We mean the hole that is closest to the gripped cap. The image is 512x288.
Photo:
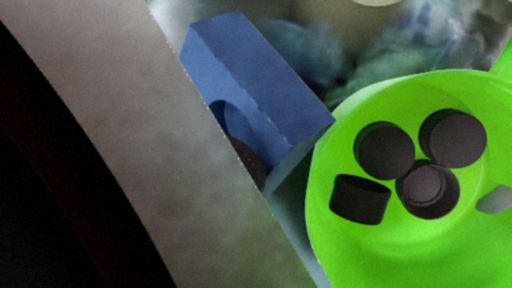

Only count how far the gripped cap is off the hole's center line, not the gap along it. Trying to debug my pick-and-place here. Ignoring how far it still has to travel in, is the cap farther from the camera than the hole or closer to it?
Closer
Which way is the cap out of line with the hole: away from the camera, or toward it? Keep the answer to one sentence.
It is out of line toward the camera.
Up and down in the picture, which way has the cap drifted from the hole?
Down
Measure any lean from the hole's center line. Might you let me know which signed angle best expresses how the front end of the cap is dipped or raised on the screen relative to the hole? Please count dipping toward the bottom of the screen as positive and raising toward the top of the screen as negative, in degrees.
-11°
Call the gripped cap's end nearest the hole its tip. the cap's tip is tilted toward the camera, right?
no
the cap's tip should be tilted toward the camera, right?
yes
